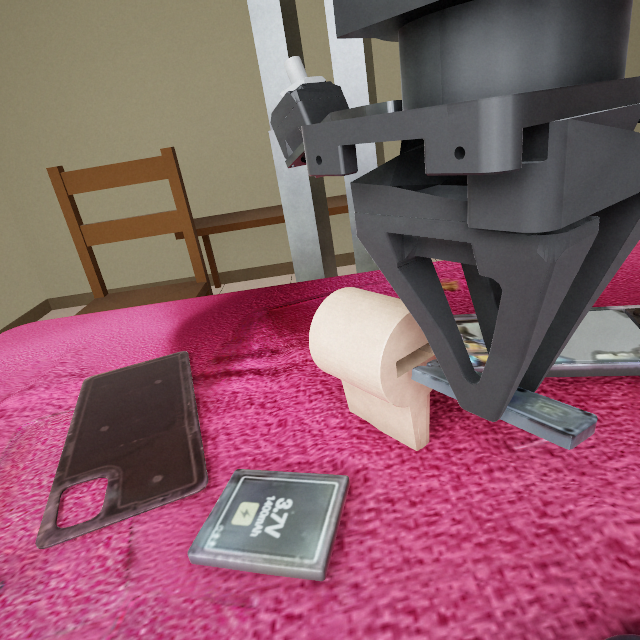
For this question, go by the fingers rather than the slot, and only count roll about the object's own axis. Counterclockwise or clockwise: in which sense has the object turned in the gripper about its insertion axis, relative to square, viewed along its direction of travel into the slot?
Clockwise

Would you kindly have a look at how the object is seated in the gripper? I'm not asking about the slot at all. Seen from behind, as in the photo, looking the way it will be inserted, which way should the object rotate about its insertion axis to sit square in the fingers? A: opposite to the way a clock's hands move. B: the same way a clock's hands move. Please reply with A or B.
A

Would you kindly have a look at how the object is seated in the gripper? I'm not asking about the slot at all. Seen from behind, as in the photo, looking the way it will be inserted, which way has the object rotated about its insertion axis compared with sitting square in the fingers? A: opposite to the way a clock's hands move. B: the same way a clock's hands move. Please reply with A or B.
B

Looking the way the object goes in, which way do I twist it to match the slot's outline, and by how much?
Counterclockwise, 13°

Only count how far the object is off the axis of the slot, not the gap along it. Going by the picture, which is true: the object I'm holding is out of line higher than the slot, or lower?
lower

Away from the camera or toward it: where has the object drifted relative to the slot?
Away from it
